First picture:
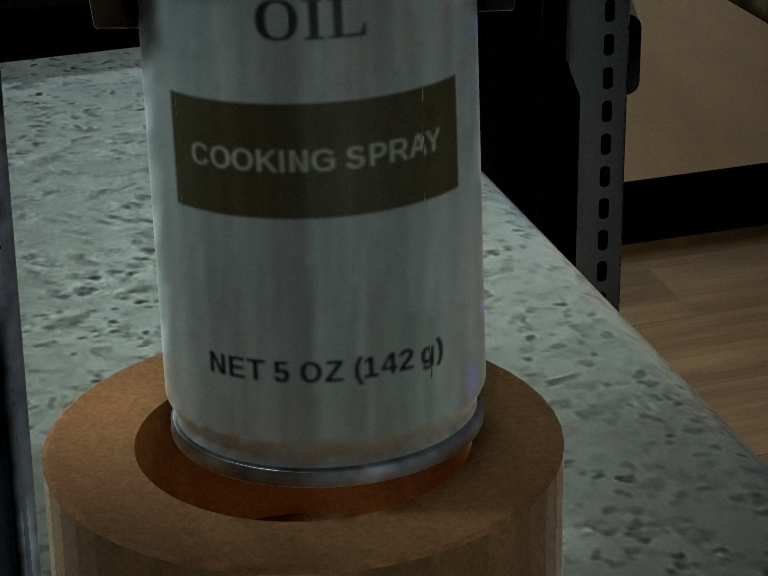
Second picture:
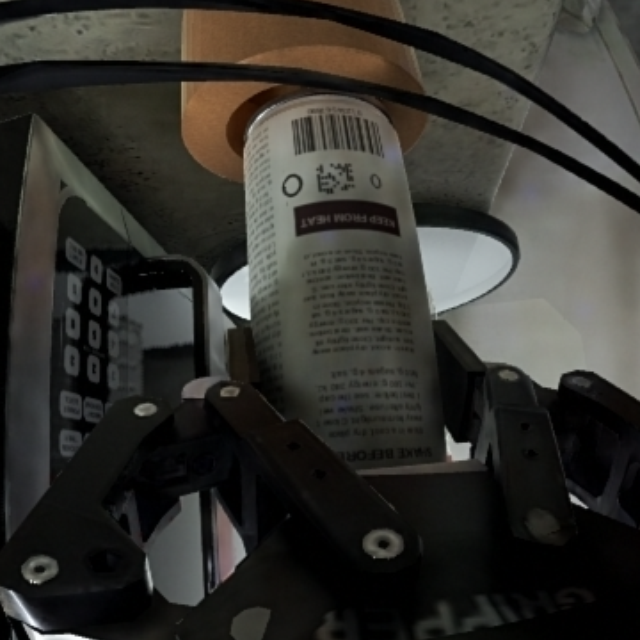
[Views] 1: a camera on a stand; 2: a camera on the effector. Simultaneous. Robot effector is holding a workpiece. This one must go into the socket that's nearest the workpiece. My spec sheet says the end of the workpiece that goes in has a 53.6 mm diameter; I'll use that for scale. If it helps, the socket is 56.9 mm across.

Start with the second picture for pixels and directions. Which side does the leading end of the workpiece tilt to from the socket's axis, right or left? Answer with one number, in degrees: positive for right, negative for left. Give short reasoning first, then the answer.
Leading end at (319, 135)
50 mm back along its center line: (334, 264)
If it were straight, that would be at (335, 268)
The difference has a component of 0.7 px left
At about 3.2 px/mm, that's 0.7 / 3.2 = 0.2 mm
Its rear end leans asin(0.2 / 50) = 0° that way
Answer: 0
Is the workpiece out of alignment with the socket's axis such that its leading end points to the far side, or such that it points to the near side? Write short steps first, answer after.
Leading end at (319, 135)
50 mm back along its center line: (334, 264)
If it were straight, that would be at (335, 268)
The difference has a component of 3.5 px to the near side
At about 1.12 px/mm, that's 3.5 / 1.12 = 3.1 mm
Its rear end leans asin(3.1 / 50) = 4° that way, so its leading end points to the far side
Answer: far side
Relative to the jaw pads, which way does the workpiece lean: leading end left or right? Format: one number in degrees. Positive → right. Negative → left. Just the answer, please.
1
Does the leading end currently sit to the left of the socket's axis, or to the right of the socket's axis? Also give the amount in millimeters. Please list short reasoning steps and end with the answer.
Leading end at (319, 135), socket at (306, 131)
Gap along the axis ≈ 2.4 mm
Pushed straight in, it lands at (318, 129)
Its miss has a component of 12.1 px right
Scale that way ≈ 2.83 px/mm
Offset = 12.1 / 2.83 = 4.3 mm
Answer: 4.3 mm right
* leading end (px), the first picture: (327, 422)
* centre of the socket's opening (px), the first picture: (303, 437)
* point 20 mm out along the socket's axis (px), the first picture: (299, 330)
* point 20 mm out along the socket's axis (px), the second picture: (312, 179)
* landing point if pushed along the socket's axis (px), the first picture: (328, 434)
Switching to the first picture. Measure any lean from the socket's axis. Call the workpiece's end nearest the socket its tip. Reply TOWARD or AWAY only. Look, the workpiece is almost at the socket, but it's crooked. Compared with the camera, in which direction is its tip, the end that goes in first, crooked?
TOWARD
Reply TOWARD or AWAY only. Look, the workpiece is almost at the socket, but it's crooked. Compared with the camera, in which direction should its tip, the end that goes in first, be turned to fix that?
AWAY
